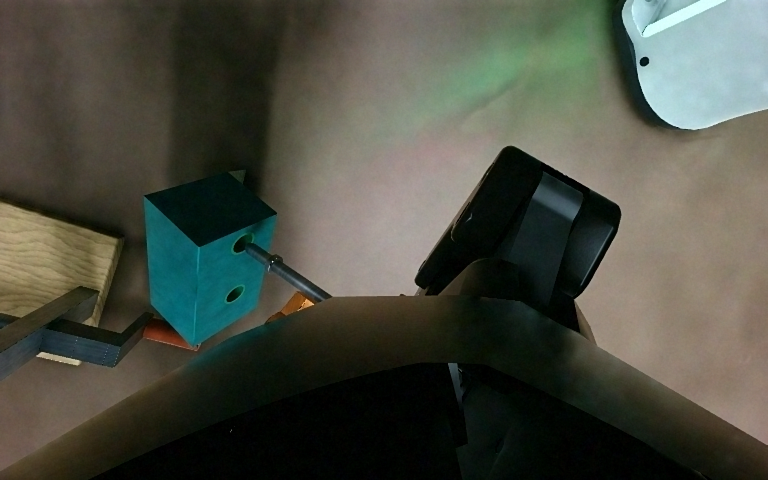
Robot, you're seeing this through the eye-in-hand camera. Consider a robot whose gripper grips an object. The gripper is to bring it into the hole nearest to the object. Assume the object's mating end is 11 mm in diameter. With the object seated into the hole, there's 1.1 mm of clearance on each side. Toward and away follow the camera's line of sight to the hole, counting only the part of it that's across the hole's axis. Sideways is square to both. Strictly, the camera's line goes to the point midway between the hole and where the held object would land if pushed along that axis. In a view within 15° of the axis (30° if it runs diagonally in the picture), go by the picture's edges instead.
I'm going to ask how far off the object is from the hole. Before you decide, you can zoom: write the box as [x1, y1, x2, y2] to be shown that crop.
[200, 180, 300, 280]
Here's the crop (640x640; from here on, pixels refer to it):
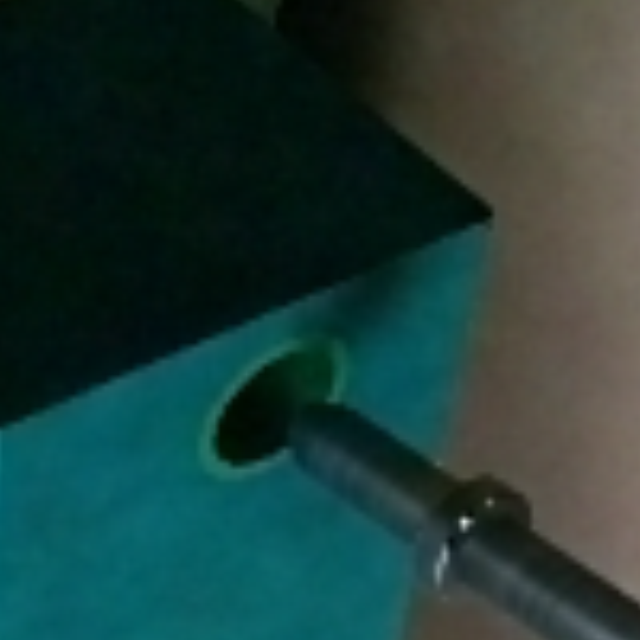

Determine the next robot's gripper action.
Tilt the object's rear end 6° down in the image and 6° away from the camera, pivoting on its leading end. Shift the object 3.6 mm away from the camera. Then push it straight in.

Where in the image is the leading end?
[306, 425]

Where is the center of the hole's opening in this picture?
[275, 407]

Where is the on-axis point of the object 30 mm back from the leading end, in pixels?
[555, 597]

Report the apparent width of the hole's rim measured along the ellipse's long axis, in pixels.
150 px

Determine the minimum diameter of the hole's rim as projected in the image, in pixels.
76 px

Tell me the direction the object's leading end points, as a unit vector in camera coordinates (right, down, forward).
[-0.82, -0.48, 0.33]

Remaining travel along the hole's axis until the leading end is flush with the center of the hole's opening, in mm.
5.6 mm

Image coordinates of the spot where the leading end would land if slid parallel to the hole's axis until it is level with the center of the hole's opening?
[264, 388]

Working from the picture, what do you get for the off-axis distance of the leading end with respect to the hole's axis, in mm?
3.7 mm
